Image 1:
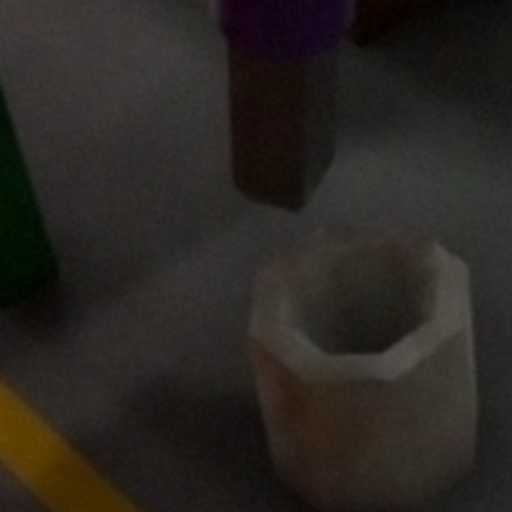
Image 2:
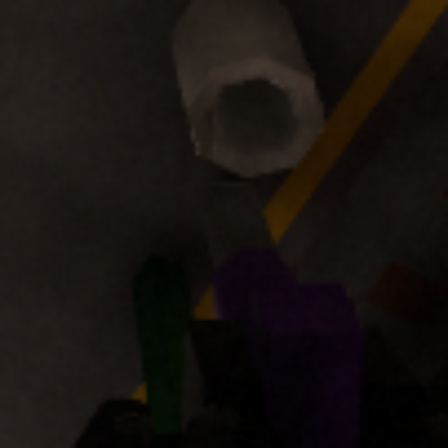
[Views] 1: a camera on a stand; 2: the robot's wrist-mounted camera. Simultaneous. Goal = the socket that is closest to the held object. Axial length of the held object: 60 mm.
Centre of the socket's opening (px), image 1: [359, 297]
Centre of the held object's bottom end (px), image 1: [284, 189]
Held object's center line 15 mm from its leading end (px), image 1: [283, 87]
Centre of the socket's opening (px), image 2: [256, 118]
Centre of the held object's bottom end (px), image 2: [225, 198]
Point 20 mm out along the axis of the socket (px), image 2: [278, 195]
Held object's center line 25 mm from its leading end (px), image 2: [255, 291]
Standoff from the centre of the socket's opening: 7.9 mm
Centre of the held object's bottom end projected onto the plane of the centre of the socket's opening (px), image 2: [218, 168]
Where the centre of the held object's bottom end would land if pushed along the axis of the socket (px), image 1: [293, 241]

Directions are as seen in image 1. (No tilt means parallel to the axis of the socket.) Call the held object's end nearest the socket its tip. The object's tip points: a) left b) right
a

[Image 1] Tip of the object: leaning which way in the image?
Left

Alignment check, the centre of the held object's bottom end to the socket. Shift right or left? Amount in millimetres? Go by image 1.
5.9 mm right

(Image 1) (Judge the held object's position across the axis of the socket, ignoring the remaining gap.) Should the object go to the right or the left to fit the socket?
It should go to the right.

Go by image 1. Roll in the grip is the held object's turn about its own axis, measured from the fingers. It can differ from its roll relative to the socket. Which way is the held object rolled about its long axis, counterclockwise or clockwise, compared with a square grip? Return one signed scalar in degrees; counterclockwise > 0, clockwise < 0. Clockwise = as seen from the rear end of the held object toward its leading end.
2

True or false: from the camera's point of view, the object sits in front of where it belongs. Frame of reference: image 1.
False

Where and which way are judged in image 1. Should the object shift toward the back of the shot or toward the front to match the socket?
Toward the front

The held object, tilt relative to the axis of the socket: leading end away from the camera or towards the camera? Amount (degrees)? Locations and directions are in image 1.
4° away

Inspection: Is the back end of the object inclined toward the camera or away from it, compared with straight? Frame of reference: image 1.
The back end is inclined 4° toward the camera.

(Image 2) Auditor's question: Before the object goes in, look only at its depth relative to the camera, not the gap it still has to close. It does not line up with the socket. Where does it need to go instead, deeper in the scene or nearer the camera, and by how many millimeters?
Nearer the camera, 7.8 mm

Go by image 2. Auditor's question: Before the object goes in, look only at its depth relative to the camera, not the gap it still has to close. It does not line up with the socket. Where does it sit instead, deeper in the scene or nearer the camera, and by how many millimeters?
Deeper in the scene, 7.8 mm
